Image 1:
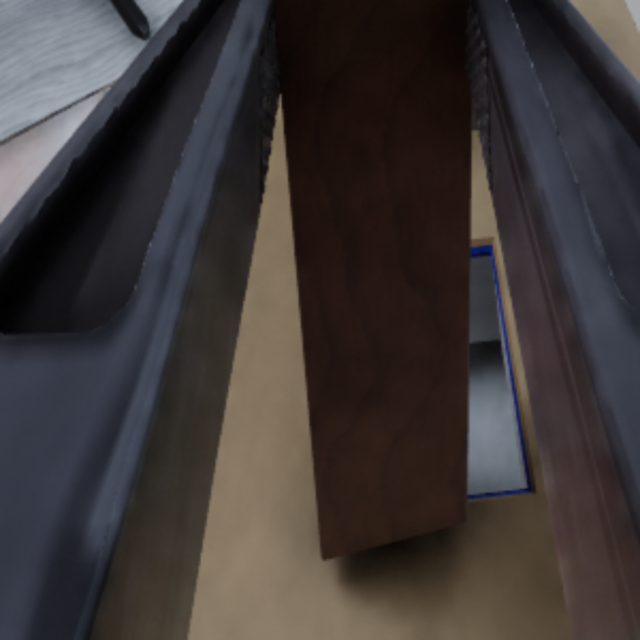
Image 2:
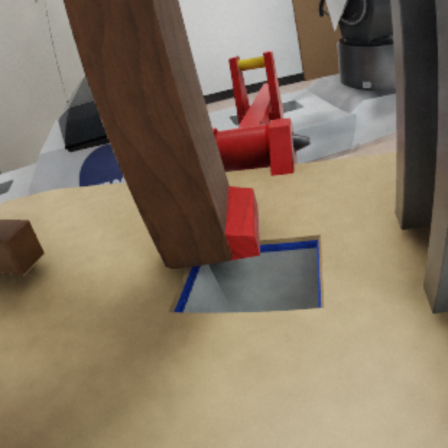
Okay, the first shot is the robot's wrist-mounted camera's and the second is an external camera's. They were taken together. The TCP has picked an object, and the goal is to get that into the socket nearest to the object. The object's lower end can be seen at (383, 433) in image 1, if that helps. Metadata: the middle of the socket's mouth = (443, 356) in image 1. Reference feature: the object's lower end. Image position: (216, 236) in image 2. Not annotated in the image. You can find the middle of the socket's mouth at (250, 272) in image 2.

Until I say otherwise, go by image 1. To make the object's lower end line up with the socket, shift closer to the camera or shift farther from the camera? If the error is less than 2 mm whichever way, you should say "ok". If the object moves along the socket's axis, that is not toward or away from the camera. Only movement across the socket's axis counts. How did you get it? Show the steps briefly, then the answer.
Image 1: bottom at (383, 433), socket at (443, 356)
Image 2: bottom at (216, 236), socket at (250, 272)
Let g be the gap along the axis, d the offset away from image 1's camera, and s the offset to the right in image 1
s ≈ -12.3 mm
In image 1 it looks -6.3 mm out along the axis: 0.44 g + 0.9 d + 0.07 s = -6.3
In image 2 it looks 10.7 mm out along the axis: 0.78 g - 0.08 d - 0.62 s = 10.7
Solving: g = 3.2 mm, d = -7.6 mm
=> farther
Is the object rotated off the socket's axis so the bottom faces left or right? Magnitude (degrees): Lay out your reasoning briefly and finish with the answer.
Bottom at (383, 433)
50 mm back along its center line: (374, 219)
If it were straight, that would be at (340, 209)
The difference has a component of 32.6 px right
At about 7.03 px/mm, that's 32.6 / 7.03 = 4.6 mm
Its rear end leans asin(4.6 / 50) = 5° that way, so its bottom points left
=> 5° left
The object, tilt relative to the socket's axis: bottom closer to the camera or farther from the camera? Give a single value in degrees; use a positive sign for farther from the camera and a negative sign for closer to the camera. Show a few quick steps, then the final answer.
If it were straight, the object would be seen about 24° from end-on
It's seen about 22° from end-on
Its rear end leans 24 - 22 = 2° closer to the camera, so its bottom points farther from the camera
=> 2
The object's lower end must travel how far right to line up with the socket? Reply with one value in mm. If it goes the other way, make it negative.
12.3
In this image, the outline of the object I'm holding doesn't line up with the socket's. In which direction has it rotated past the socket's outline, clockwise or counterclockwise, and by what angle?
Counterclockwise, 7°.
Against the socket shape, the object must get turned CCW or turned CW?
CW
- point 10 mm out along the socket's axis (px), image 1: (437, 317)
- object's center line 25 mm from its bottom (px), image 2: (185, 148)
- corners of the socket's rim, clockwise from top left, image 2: (197, 245), (319, 235), (322, 306), (169, 311)
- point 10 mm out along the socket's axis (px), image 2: (241, 236)
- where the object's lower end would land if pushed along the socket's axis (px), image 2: (219, 246)
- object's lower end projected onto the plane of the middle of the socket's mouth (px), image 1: (385, 446)
